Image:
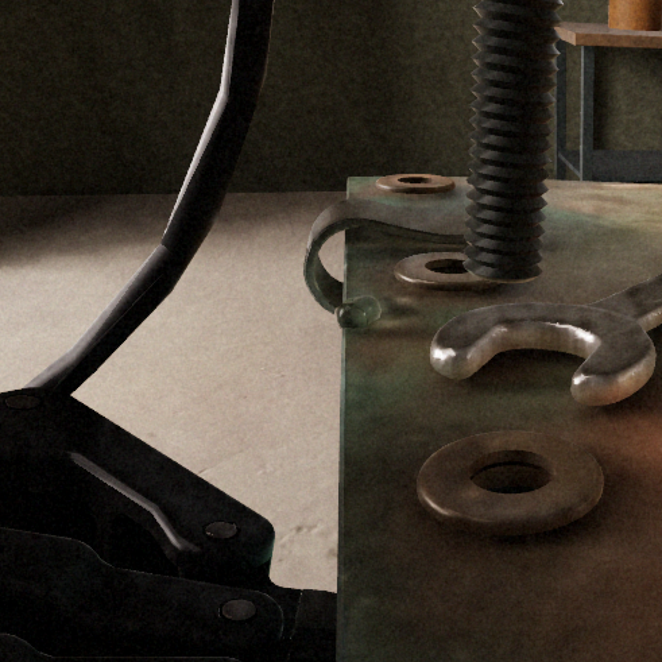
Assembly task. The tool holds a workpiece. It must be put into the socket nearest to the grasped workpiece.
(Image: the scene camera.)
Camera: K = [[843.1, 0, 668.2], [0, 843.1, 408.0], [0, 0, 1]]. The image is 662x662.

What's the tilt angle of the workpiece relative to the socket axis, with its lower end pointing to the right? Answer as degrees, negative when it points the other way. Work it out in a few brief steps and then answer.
Lower end at (502, 273)
20 mm back along its center line: (513, 92)
If it were straight, that would be at (505, 91)
The difference has a component of 8.4 px to the right
At about 9.6 px/mm, that's 8.4 / 9.6 = 0.9 mm
Its back end leans asin(0.9 / 20) = 3° that way, so its lower end points to the left
=> -3
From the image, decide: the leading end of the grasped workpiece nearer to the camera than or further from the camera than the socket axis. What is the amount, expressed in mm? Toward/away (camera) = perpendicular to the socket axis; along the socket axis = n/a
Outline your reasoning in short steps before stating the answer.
Lower end at (502, 273), socket at (512, 472)
Gap along the axis ≈ 26.8 mm
Pushed straight in, it lands at (499, 473)
Its miss has a component of 1.5 px nearer to the camera
Scale that way ≈ 3.89 px/mm
Offset = 1.5 / 3.89 = 0.4 mm
=> Nearer, 0.4 mm
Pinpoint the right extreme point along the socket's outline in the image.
(555, 472)
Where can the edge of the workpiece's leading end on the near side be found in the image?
(502, 285)
